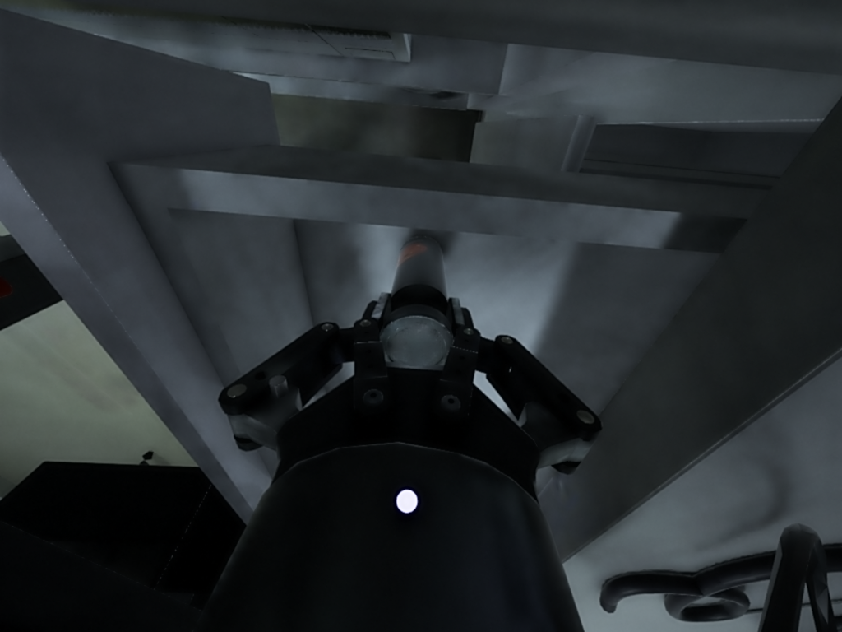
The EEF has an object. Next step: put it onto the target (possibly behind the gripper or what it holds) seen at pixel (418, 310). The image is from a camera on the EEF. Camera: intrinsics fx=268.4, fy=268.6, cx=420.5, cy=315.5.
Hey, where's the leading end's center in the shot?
[416, 335]

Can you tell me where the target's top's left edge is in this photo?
[387, 309]

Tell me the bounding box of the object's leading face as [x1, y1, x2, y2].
[381, 304, 452, 361]

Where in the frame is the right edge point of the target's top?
[449, 311]

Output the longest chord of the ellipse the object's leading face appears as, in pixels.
71 px

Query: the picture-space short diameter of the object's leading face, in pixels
57 px

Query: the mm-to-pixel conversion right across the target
1.5

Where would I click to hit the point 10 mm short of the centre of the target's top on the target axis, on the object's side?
[418, 319]

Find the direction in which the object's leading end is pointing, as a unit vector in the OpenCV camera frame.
[0.01, -0.52, 0.85]

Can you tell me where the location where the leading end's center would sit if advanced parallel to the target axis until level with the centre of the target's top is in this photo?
[417, 308]

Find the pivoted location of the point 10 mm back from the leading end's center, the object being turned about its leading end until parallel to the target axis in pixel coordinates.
[416, 346]

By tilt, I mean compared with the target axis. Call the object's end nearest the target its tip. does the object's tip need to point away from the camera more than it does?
no

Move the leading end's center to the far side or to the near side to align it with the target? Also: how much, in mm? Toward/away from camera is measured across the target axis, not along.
Far side, 2.1 mm

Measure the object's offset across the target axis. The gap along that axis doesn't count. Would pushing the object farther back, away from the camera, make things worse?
No

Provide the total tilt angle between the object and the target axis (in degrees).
4 deg
